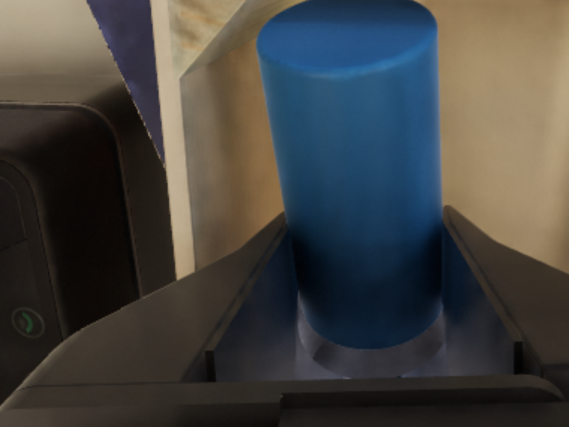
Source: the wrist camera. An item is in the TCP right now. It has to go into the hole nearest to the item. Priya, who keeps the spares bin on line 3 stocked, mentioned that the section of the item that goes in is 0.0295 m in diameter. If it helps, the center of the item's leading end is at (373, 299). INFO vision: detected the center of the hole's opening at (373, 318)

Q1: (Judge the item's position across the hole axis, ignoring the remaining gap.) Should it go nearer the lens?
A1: Yes
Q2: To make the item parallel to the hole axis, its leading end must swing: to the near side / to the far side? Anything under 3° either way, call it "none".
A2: far side
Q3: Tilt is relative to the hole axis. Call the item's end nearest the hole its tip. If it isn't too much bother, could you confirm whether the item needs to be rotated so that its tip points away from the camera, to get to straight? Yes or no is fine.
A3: Yes
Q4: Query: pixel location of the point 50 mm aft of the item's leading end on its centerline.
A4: (350, 83)
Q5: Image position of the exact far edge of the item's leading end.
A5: (368, 253)
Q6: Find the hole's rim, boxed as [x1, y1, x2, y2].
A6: [298, 265, 450, 379]
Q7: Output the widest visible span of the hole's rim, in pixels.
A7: 152 px
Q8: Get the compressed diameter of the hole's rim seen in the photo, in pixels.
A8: 114 px
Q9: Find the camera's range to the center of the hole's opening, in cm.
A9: 17.1 cm
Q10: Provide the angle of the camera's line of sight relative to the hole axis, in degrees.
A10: 41.7°
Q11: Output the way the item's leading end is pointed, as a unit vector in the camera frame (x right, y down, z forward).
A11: [0.10, 0.78, 0.62]
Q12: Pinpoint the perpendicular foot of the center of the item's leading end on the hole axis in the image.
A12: (373, 310)
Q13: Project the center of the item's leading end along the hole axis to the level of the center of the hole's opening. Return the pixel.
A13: (373, 307)
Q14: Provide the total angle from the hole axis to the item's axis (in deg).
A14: 3.7°
